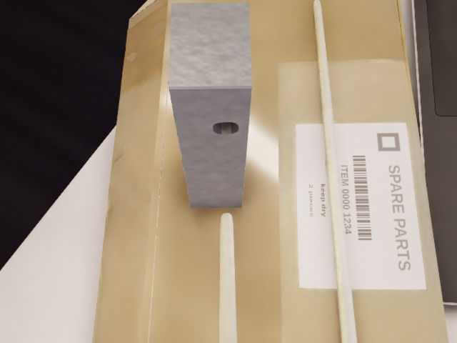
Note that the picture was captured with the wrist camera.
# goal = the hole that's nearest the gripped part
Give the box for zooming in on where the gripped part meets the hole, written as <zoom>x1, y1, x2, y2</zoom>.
<zoom>110, 90, 330, 310</zoom>
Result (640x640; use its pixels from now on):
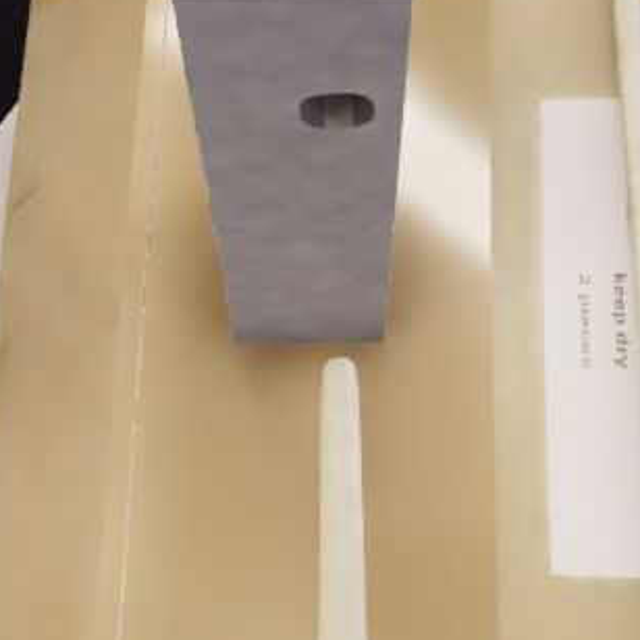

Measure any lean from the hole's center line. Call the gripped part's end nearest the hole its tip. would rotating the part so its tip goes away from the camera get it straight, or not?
no

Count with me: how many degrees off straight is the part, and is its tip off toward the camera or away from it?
15 degrees, away from the camera.

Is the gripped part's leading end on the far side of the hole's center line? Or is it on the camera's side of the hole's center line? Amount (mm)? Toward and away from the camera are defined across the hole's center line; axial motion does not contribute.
2 mm to the camera's side

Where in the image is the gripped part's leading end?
(339, 363)

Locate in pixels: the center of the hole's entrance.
(336, 111)

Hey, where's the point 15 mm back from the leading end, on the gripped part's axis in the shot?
(341, 497)

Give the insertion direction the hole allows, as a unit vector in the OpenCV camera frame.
[-0.02, -0.91, 0.41]

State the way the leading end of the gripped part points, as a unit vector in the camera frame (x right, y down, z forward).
[-0.01, -0.78, 0.63]

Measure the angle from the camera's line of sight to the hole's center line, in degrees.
61

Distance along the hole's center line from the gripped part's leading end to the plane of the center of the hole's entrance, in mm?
29 mm

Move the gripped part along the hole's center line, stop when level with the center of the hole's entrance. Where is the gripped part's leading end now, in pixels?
(335, 103)

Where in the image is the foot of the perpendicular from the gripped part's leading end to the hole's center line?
(341, 369)
